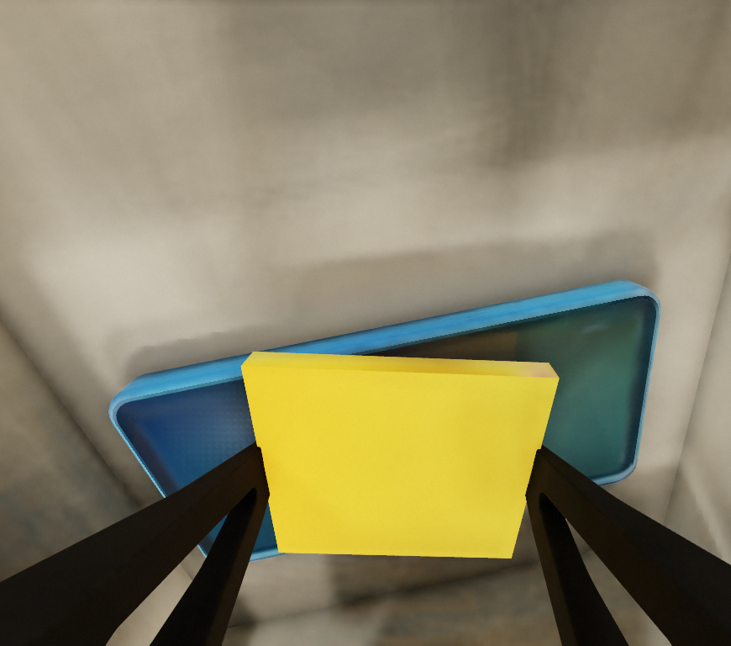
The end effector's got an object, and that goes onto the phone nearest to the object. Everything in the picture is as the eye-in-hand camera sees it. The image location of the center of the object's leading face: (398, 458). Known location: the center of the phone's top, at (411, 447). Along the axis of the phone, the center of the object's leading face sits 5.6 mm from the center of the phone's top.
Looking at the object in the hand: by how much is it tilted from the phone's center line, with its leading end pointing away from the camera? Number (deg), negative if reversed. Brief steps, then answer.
If it were straight, the object would be seen about 46° from end-on
It's seen about 47° from end-on
Its rear end leans 47 - 46 = 1° farther from the camera, so its leading end points closer to the camera
=> -1
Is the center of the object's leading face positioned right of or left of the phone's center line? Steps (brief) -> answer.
Leading end at (398, 458), phone at (411, 447)
Gap along the axis ≈ 5.6 mm
Pushed straight on, it lands at (397, 446)
Its miss has a component of 13.4 px left
Scale that way ≈ 2.92 px/mm
Offset = 13.4 / 2.92 = 4.6 mm
=> left
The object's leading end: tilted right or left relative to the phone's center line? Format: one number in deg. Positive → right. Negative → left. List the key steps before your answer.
Leading end at (398, 458)
10 mm back along its center line: (397, 485)
If it were straight, that would be at (401, 484)
The difference has a component of 3.9 px left
At about 3.35 px/mm, that's 3.9 / 3.35 = 1.2 mm
Its rear end leans asin(1.2 / 10) = 7° that way, so its leading end points right
=> 7
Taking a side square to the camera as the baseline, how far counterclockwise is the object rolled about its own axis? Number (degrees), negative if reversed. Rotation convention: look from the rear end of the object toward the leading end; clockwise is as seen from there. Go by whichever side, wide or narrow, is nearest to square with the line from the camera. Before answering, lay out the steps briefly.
Across its leading end, its midline runs from (272, 454) to (524, 462)
Square to the camera, that would run from (271, 453) to (524, 464)
So it's rolled about 1° counterclockwise
=> 1
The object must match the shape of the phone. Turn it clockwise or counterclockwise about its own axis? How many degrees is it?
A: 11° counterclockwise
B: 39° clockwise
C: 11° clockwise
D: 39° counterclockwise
A
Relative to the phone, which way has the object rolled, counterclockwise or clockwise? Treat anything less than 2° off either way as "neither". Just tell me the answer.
clockwise
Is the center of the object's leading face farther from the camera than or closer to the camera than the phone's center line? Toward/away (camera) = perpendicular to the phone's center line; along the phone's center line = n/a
closer
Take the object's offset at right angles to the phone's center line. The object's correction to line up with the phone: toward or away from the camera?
Away
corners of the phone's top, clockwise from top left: (91, 400), (669, 284), (636, 481), (212, 573)
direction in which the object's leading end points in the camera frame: [0.01, -0.42, 0.91]
